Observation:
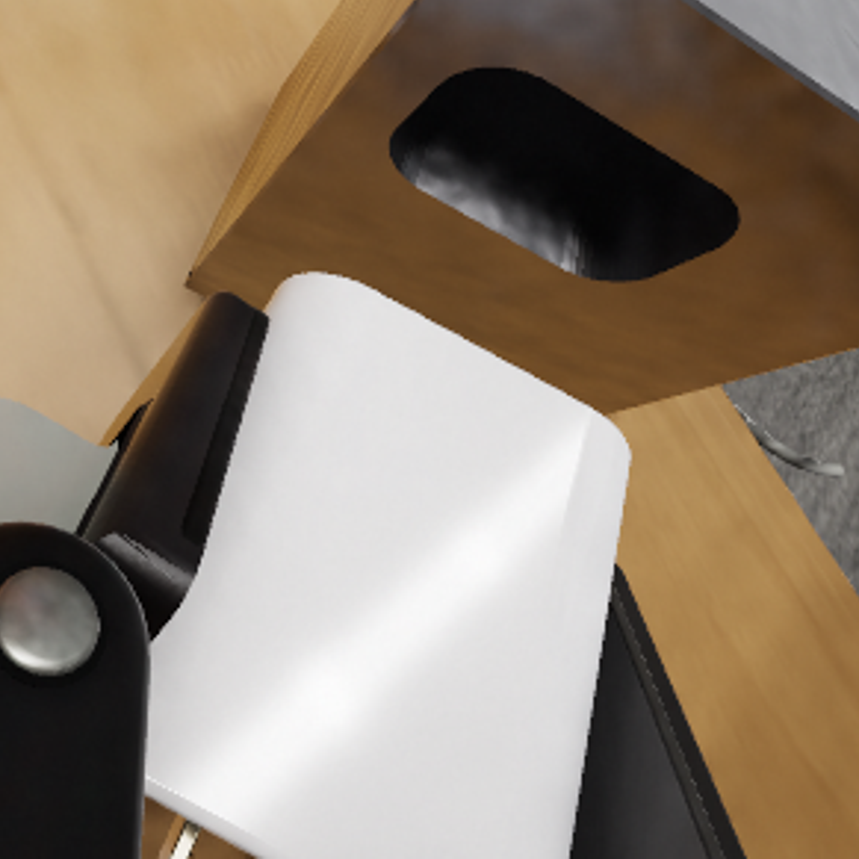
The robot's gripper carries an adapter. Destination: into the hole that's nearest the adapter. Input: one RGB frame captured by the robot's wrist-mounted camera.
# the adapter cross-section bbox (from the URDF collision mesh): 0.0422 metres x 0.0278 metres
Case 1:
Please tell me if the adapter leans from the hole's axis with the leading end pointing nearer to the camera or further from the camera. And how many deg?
6.6° further
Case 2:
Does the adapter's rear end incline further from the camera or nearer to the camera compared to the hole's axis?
Nearer
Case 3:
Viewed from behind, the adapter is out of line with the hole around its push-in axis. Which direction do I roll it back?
Clockwise
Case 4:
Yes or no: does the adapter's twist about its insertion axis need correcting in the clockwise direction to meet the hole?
Yes
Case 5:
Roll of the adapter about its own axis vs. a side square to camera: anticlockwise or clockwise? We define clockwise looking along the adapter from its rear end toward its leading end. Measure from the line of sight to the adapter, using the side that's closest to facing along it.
Clockwise
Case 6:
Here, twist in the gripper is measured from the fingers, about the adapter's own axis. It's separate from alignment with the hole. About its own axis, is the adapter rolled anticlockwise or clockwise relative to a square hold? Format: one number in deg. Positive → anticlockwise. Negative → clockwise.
12.3
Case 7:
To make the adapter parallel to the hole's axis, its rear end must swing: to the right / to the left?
Right
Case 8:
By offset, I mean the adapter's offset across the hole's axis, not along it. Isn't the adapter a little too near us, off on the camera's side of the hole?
No
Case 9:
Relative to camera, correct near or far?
Near
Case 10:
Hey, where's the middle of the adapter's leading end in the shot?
(431, 393)
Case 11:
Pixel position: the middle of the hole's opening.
(557, 188)
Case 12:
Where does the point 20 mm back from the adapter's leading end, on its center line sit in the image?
(366, 572)
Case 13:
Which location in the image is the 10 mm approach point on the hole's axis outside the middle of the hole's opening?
(546, 252)
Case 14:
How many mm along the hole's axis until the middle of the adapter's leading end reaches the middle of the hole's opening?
29 mm
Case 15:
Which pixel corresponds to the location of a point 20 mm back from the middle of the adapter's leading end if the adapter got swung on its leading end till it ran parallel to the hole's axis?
(386, 585)
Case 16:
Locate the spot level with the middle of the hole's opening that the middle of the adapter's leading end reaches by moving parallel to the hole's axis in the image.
(479, 191)
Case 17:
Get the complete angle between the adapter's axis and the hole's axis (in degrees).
8.7
